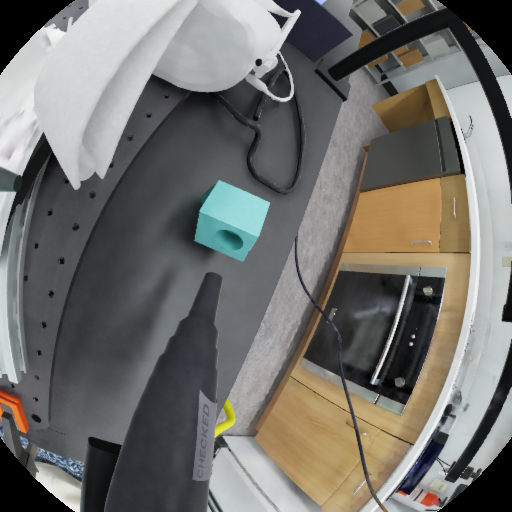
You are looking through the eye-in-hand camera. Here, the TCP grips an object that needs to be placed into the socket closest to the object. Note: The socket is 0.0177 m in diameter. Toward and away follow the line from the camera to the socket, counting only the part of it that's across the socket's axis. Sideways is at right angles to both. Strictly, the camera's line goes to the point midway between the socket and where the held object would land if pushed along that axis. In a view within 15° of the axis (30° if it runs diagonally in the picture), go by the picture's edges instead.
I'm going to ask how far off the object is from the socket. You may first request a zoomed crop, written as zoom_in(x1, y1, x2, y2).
zoom_in(160, 220, 290, 350)
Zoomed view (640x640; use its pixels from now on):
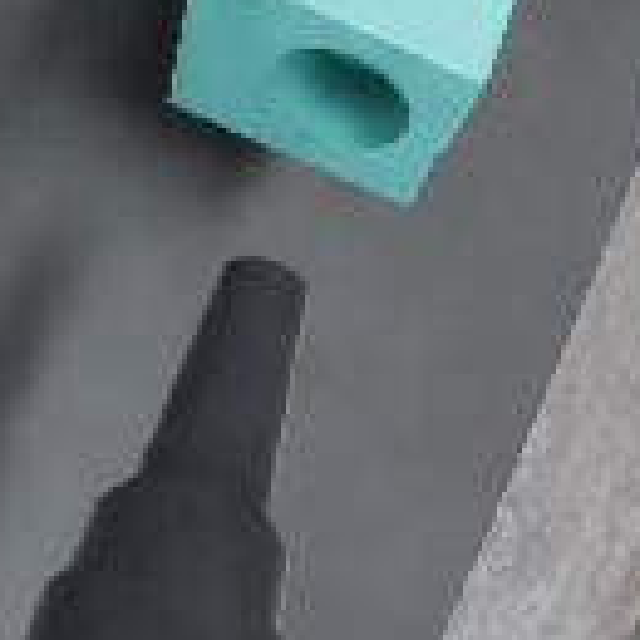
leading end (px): (264, 283)
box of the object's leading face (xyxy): [220, 256, 309, 309]
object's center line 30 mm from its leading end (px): (191, 540)
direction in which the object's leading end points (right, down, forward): [0.14, -0.77, 0.62]
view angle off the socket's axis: 55.1°
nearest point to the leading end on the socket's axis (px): (267, 267)
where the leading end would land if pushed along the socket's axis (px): (334, 119)

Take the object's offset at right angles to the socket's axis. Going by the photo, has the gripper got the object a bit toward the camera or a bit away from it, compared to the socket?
A bit away from the camera, 4.1 mm.

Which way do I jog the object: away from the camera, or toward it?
toward

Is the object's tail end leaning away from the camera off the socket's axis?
no

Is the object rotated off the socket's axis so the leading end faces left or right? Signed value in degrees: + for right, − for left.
-5.0

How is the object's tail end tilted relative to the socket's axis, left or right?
right
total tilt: 8.0°
